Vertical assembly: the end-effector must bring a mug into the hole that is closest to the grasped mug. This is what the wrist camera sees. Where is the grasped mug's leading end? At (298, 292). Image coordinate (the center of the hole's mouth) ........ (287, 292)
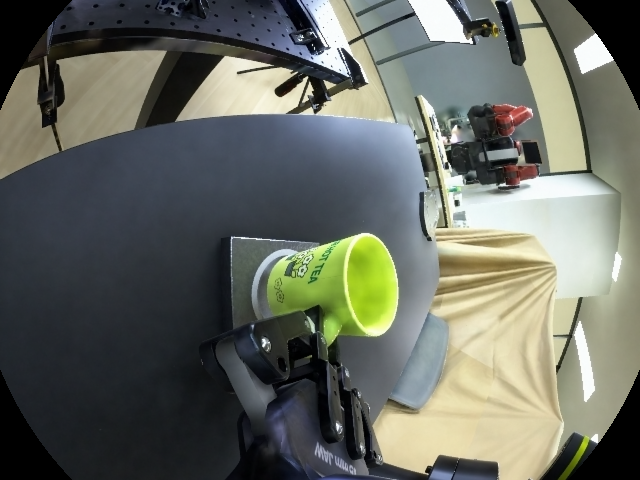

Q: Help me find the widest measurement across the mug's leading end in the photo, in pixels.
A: 77 px
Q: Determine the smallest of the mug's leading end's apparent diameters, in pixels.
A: 58 px
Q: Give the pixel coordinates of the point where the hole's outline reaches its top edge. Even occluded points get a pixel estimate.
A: (292, 255)
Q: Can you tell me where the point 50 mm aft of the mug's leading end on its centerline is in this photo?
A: (334, 289)
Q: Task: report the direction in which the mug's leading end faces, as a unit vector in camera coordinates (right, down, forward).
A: [-0.73, 0.22, 0.65]
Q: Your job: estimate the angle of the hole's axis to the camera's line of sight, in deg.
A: 43°
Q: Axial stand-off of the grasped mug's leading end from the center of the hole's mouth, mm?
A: 18.1 mm
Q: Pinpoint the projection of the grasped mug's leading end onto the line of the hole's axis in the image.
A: (299, 293)
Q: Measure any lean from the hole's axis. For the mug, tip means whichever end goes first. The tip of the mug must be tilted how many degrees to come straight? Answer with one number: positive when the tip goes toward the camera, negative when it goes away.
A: +4°
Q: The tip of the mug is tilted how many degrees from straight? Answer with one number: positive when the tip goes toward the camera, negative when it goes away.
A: -4°
